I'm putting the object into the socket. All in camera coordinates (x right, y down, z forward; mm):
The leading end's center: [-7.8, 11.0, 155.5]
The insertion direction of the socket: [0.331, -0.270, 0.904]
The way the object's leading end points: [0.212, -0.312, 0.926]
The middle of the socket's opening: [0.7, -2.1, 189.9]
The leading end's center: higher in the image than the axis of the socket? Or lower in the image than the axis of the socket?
Lower
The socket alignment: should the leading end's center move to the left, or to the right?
Left
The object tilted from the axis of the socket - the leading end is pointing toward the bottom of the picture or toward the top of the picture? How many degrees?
Up, 2°
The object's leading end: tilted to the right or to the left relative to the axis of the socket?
Left
